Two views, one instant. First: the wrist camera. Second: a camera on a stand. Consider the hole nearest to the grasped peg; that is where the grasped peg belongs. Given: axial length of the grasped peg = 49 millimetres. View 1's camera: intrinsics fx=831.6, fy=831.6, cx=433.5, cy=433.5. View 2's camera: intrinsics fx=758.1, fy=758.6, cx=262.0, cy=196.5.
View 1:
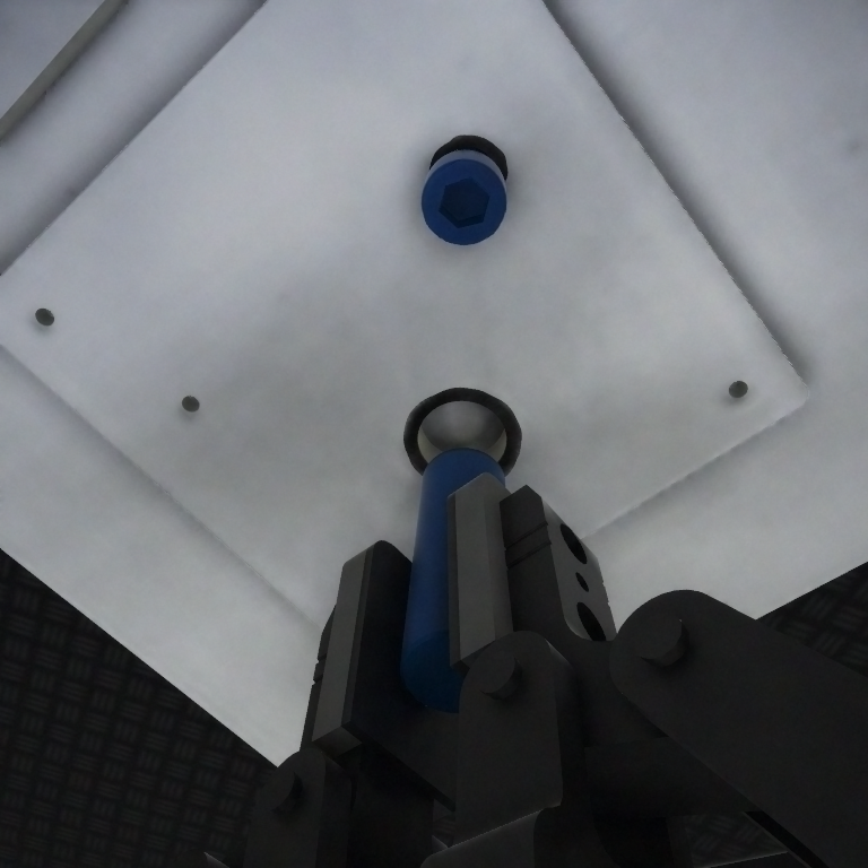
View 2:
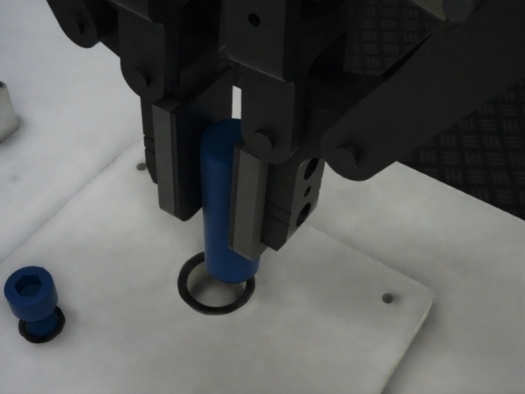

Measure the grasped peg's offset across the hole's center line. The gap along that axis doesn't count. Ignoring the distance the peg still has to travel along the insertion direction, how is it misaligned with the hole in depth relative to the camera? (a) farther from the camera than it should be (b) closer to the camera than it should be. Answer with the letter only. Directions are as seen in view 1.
a
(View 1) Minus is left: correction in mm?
-0.6 mm
